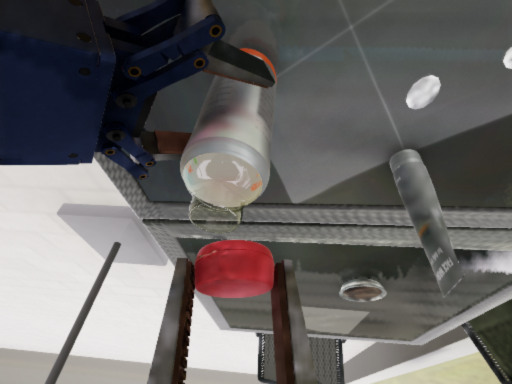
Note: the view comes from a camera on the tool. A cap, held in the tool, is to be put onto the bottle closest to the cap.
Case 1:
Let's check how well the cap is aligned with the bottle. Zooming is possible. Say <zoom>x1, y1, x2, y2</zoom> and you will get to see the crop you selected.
<zoom>180, 140, 340, 300</zoom>
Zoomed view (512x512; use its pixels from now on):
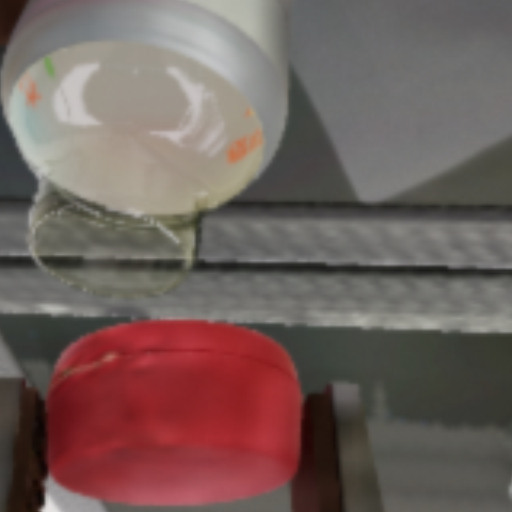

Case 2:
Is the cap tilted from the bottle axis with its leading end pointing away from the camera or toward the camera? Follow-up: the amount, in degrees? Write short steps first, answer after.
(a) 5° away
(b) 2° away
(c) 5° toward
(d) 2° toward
Leading end at [176, 363]
10 mm back along its center line: [175, 426]
If it were straight, that would be at [167, 423]
The difference has a component of 2.0 px away from the camera
At about 2.64 px/mm, that's 2.0 / 2.64 = 0.8 mm
Its tail end leans asin(0.8 / 10) = 5° that way, so its leading end points toward the camera
Answer: c

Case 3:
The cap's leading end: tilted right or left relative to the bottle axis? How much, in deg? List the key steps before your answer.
Leading end at [176, 363]
10 mm back along its center line: [175, 426]
If it were straight, that would be at [167, 423]
The difference has a component of 8.8 px right
At about 6.52 px/mm, that's 8.8 / 6.52 = 1.3 mm
Its tail end leans asin(1.3 / 10) = 7° that way, so its leading end points left
Answer: left, 7°

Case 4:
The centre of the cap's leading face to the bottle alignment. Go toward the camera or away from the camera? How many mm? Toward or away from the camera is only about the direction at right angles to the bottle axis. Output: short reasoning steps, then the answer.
Leading end at [176, 363], bottle at [109, 255]
Gap along the axis ≈ 21.3 mm
Pushed straight on, it lands at [193, 253]
Its miss has a component of 16.5 px toward the camera
Scale that way ≈ 3.09 px/mm
Offset = 16.5 / 3.09 = 5.3 mm
Answer: away, 5.3 mm

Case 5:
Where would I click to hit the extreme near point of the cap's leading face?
[192, 315]

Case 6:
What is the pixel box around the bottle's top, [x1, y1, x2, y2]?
[27, 204, 190, 299]

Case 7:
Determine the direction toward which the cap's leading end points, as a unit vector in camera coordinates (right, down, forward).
[-0.03, -0.82, 0.57]

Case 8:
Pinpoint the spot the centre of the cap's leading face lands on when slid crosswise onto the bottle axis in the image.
[84, 363]
